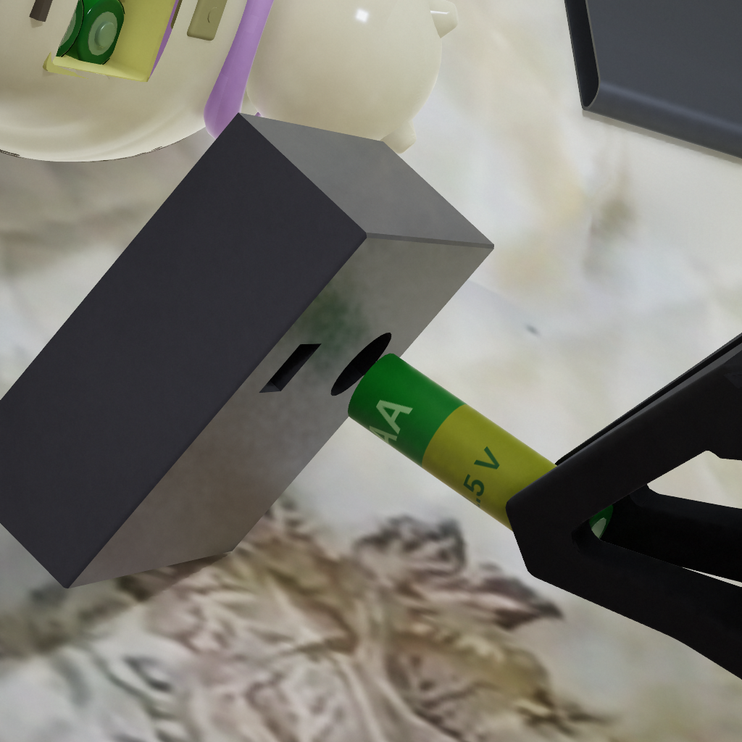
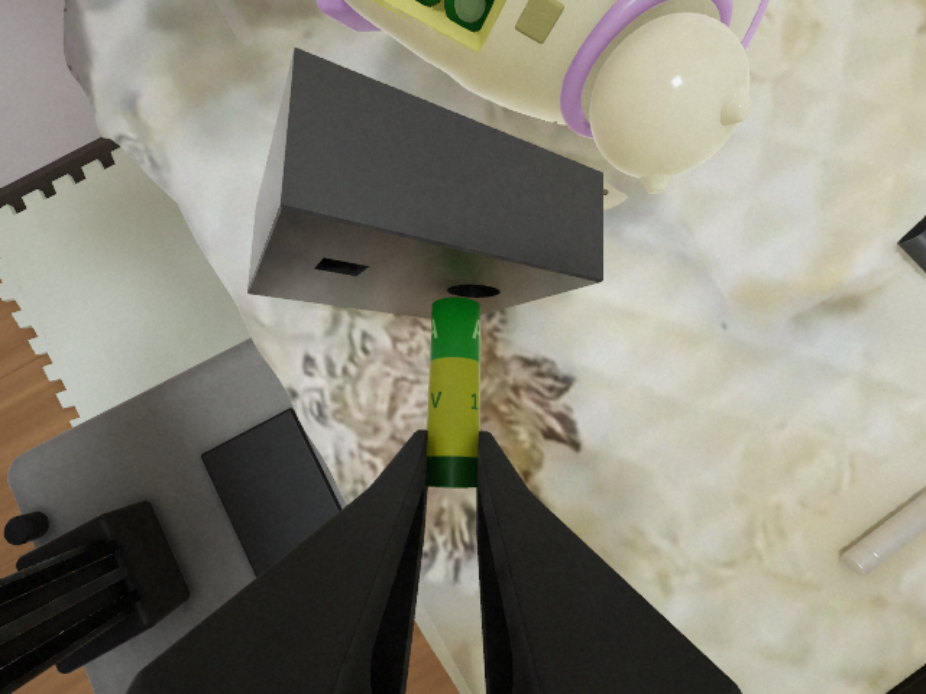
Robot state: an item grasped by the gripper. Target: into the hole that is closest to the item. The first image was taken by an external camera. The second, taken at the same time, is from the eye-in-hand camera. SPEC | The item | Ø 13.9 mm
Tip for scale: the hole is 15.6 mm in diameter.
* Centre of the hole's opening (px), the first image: [361, 364]
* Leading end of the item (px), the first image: [366, 381]
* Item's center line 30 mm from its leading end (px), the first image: [498, 473]
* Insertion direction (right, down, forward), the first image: [-0.71, -0.67, 0.21]
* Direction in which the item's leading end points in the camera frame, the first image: [-0.78, -0.54, 0.32]
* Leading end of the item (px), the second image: [456, 302]
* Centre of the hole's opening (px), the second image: [473, 291]
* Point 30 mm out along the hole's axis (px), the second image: [469, 394]
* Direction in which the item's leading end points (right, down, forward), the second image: [0.02, -0.95, 0.30]
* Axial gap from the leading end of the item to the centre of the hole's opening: 4.0 mm
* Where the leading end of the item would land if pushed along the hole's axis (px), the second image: [457, 289]
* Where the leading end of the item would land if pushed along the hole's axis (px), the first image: [350, 366]
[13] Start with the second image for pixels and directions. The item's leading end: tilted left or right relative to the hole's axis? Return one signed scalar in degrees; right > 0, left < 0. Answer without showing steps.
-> -1
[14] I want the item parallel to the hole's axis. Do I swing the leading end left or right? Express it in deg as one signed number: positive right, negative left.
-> 1
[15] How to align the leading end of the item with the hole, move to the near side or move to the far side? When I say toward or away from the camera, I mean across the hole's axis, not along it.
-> Far side
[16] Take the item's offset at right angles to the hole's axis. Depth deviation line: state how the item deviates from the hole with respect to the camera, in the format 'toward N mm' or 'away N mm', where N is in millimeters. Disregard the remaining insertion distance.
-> toward 2.2 mm
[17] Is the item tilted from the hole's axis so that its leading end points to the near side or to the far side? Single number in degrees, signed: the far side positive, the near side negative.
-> 11
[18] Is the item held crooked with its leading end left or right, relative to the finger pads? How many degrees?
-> 0°
